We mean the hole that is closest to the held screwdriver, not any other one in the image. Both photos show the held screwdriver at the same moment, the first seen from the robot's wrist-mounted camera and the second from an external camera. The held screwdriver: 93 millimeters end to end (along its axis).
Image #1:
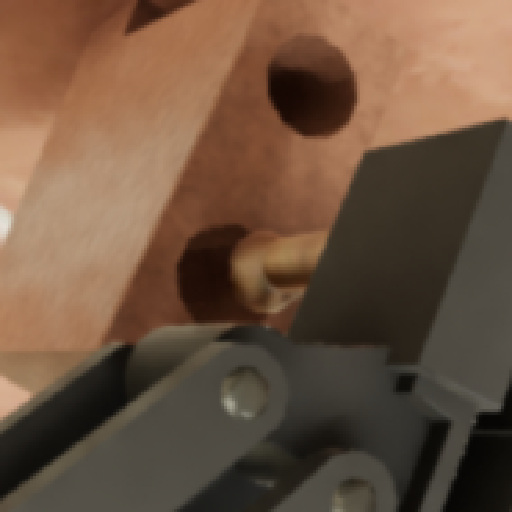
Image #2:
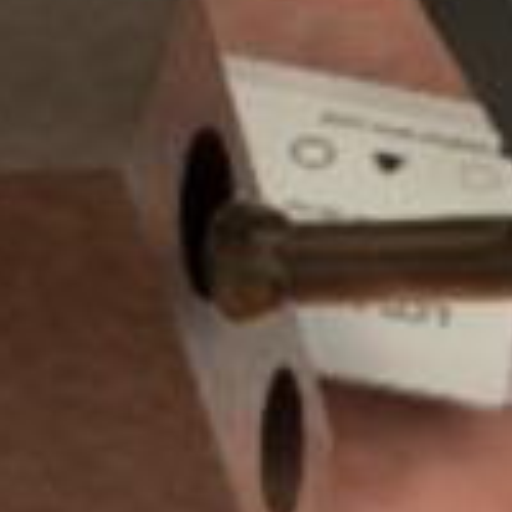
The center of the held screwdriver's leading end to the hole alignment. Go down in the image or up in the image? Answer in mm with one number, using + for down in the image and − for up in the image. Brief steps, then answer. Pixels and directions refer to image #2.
Leading end at (223,261), hole at (208,212)
Gap along the axis ≈ 1.0 mm
Pushed straight in, it lands at (207,261)
Its miss has a component of 49.1 px down in the image
Scale that way ≈ 15.71 px/mm
Offset = 49.1 / 15.71 = 3.1 mm
So: -3.1
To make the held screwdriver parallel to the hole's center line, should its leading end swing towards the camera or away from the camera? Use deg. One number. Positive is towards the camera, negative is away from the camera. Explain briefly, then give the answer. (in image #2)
If it were straight, the held screwdriver would be seen about 72° from end-on
It's seen about 71° from end-on
Its back end leans 72 - 71 = 1° towards the camera, so its leading end points away from the camera
So: 1
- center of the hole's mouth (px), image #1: (228,279)
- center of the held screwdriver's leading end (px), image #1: (259,272)
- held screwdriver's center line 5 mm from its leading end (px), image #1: (285,269)
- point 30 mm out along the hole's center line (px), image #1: (407,252)
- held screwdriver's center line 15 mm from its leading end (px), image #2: (451,254)
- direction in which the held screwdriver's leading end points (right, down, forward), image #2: [-0.99, 0.06, 0.16]
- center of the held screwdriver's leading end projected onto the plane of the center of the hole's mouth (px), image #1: (254,273)
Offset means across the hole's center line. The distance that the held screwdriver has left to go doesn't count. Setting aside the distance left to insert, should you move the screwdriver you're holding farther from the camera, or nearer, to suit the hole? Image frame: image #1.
Nearer
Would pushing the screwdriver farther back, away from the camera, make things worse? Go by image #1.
Yes
